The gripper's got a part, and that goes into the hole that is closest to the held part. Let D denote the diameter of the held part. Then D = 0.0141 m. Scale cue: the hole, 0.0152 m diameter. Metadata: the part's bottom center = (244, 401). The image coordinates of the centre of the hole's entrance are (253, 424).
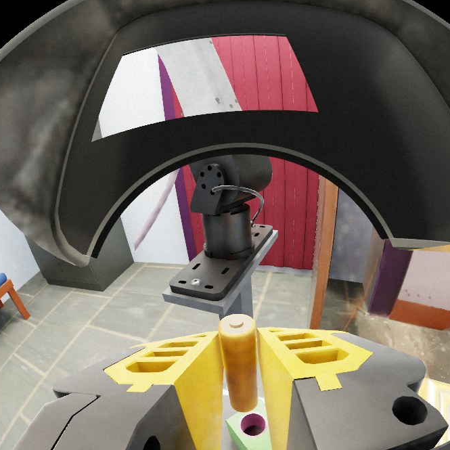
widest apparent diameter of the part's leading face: 28 px
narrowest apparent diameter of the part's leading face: 22 px
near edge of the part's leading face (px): (245, 413)
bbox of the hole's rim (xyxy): [240, 413, 265, 435]
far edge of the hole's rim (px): (251, 413)
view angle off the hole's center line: 23°
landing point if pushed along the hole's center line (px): (247, 424)
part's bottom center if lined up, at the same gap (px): (251, 401)

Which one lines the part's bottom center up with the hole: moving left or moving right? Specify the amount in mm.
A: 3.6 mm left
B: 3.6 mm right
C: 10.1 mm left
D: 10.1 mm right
B

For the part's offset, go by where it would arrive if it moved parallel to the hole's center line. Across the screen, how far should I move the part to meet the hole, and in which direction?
3.6 mm to the right

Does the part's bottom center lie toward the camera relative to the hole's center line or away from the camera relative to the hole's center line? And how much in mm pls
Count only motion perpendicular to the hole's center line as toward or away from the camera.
away, 0.3 mm

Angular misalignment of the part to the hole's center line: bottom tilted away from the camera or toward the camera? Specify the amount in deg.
toward, 7°
